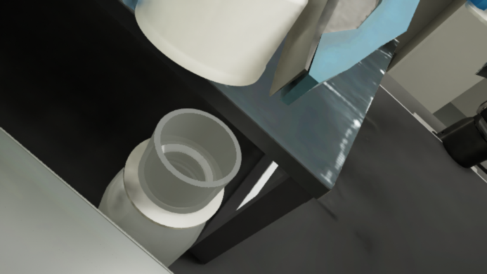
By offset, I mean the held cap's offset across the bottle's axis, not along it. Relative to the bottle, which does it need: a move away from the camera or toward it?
toward
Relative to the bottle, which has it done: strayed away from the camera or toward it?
away
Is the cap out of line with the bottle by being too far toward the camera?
No
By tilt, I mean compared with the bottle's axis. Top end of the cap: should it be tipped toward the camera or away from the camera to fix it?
toward
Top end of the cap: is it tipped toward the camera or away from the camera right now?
away
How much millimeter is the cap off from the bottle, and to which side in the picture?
17.2 mm to the left
